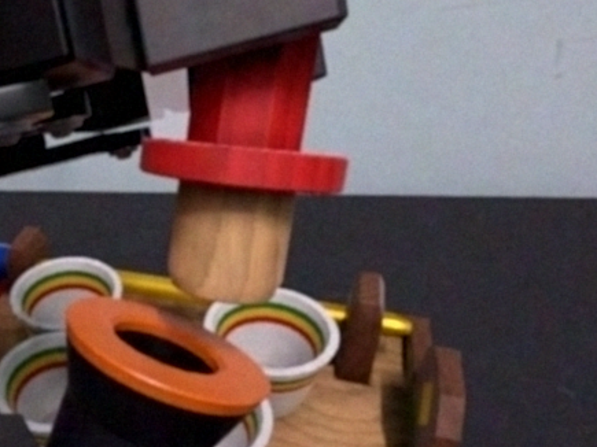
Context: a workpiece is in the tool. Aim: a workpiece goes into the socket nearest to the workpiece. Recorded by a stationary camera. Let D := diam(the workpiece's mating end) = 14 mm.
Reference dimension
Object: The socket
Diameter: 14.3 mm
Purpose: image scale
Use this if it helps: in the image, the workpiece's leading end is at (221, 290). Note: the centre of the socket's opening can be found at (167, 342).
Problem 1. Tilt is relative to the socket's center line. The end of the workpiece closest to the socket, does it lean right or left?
It leans right.
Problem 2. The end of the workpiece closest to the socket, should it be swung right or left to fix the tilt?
It should be swung left.
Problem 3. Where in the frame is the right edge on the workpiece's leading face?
(276, 299)
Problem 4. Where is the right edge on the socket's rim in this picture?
(222, 365)
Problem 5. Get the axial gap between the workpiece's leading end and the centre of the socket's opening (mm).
8.9
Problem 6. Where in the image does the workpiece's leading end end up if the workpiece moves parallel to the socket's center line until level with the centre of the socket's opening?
(195, 352)
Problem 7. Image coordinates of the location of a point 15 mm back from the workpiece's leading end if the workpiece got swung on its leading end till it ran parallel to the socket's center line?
(267, 177)
